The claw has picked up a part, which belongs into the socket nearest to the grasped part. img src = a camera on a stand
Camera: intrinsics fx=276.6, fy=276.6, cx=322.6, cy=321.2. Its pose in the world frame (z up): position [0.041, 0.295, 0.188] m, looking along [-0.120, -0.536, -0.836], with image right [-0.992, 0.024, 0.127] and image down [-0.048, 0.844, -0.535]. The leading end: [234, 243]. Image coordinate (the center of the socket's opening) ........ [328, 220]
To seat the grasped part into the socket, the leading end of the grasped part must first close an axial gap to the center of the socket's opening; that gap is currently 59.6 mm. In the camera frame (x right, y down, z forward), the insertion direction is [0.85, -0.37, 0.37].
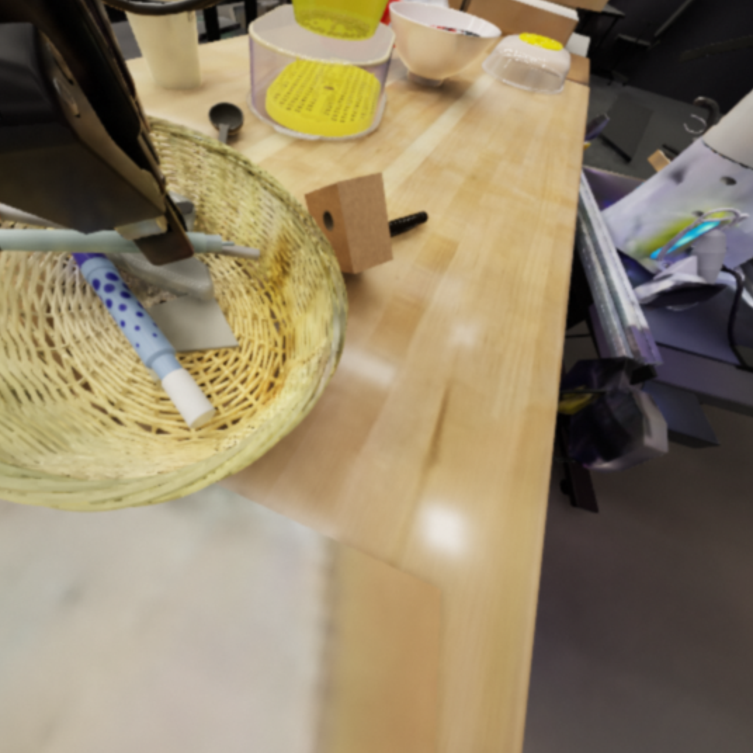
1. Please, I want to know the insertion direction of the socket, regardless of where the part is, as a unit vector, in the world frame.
[-0.87, -0.49, 0.00]

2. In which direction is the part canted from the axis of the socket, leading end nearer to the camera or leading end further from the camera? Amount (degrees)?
3.0° further

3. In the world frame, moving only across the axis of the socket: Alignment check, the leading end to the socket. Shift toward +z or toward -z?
+z

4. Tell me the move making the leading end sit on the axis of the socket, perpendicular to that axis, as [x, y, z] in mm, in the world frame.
[-3.9, 7.1, 5.3]

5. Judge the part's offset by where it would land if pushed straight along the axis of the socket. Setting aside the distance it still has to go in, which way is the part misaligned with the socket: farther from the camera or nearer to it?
Farther

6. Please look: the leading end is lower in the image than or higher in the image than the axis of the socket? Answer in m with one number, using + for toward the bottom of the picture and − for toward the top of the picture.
-0.0016

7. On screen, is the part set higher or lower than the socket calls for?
higher

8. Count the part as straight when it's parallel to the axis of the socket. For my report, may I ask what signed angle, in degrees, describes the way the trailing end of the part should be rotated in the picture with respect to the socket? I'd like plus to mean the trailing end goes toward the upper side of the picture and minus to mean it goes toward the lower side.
-15.5°

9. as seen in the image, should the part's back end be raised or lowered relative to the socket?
it should be lowered.
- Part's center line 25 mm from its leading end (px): [188, 243]
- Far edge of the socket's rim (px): [324, 222]
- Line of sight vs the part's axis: 77.1°
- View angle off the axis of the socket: 61.1°
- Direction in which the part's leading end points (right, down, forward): [0.87, -0.12, 0.48]
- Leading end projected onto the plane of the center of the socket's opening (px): [320, 220]
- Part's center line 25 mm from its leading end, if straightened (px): [191, 255]
